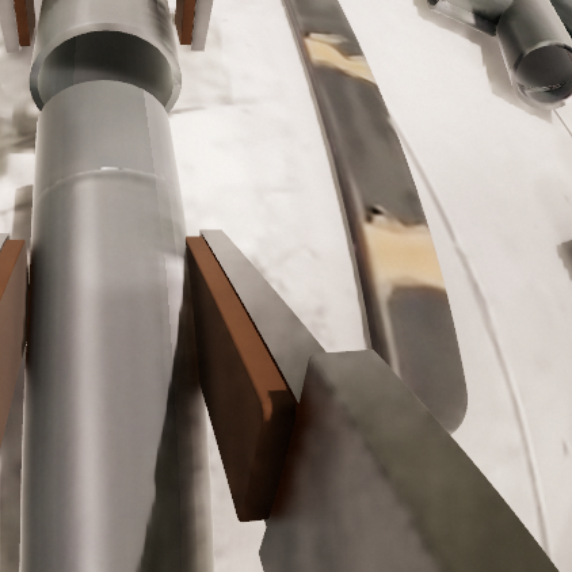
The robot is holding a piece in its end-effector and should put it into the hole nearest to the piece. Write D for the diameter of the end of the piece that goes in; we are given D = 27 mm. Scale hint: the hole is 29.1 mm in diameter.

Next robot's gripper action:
Move the piece 2 mm closer to the camera. Then slide it straight in.
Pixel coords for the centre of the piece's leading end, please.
[103, 130]
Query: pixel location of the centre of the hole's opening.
[105, 84]
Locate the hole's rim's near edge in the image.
[105, 29]
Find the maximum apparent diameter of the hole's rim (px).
135
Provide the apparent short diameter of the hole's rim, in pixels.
101
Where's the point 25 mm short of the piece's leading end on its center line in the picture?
[104, 233]
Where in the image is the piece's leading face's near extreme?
[103, 79]
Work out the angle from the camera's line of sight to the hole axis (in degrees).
40.2
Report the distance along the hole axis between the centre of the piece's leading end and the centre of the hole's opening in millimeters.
12 mm
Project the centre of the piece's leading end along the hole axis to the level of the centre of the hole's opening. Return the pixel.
[103, 90]
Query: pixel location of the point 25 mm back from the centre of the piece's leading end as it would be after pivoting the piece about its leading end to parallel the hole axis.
[104, 233]
